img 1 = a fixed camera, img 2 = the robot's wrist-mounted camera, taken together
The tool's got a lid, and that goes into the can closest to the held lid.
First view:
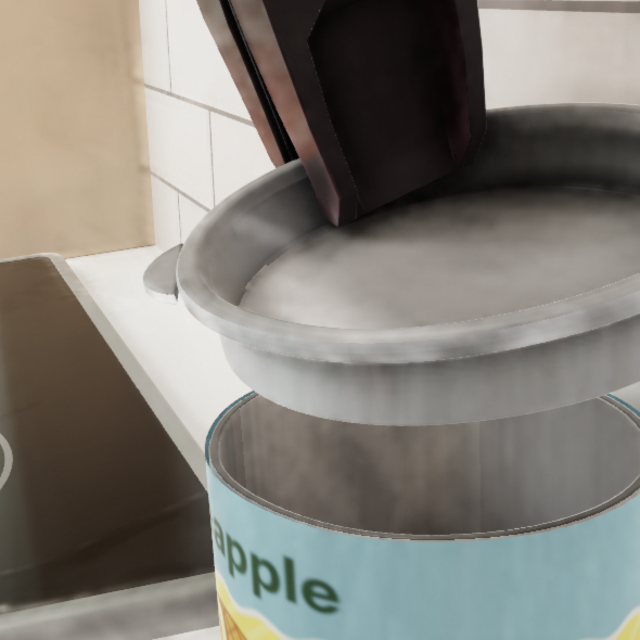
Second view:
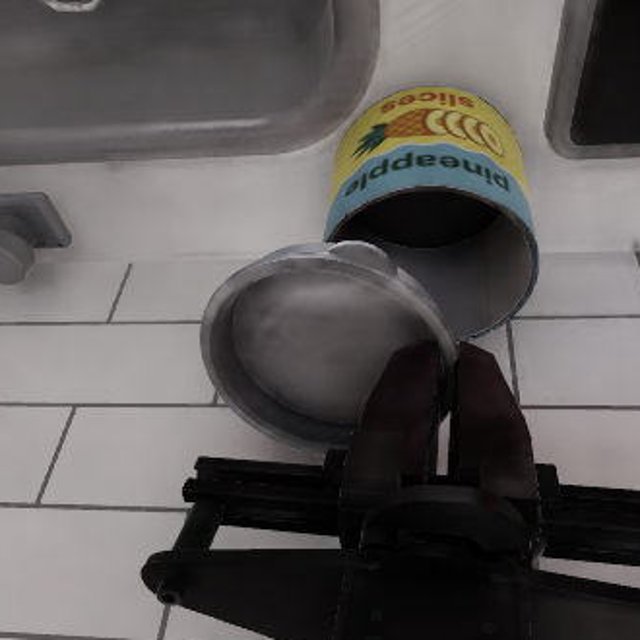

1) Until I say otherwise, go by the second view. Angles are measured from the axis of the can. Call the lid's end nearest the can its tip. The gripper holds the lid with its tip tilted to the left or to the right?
The tip is tilted to the right.

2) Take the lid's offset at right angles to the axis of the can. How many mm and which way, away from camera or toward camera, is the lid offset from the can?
3 mm toward the camera.

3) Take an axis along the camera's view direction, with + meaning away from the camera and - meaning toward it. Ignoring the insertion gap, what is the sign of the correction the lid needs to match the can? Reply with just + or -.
+

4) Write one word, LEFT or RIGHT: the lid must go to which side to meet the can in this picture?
RIGHT

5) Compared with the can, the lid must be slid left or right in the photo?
Right

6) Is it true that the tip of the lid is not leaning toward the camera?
Yes

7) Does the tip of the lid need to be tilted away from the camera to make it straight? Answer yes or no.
no
